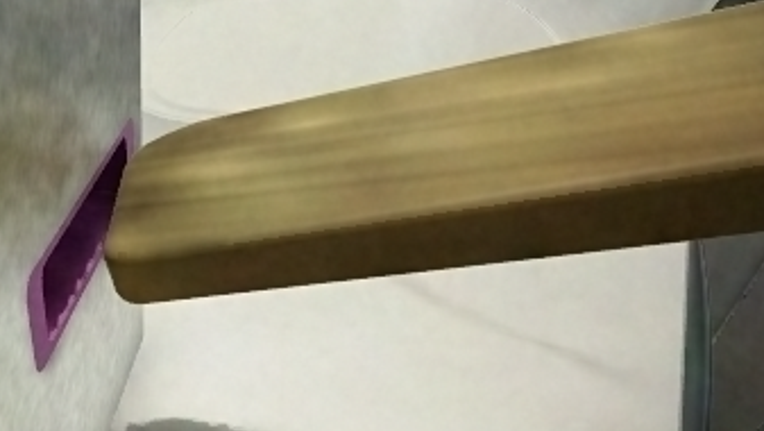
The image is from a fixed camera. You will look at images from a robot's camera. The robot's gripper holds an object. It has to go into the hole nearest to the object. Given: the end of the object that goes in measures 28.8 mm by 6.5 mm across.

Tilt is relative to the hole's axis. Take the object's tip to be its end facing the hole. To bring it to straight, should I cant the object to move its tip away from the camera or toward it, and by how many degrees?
Tip toward the camera, 6°

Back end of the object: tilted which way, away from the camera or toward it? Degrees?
Toward the camera, 6°

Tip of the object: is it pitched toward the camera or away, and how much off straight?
Away, 6°

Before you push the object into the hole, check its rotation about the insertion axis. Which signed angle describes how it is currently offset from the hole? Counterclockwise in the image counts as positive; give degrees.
+2°

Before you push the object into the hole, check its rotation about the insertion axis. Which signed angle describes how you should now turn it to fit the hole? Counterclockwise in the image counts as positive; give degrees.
-2°

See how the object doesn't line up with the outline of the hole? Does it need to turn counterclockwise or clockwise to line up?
clockwise

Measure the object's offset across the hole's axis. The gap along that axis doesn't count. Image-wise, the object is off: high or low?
High

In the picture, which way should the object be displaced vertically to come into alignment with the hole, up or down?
Down

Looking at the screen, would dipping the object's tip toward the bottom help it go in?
No

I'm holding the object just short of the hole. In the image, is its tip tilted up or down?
Down

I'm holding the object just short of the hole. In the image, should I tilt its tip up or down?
Up
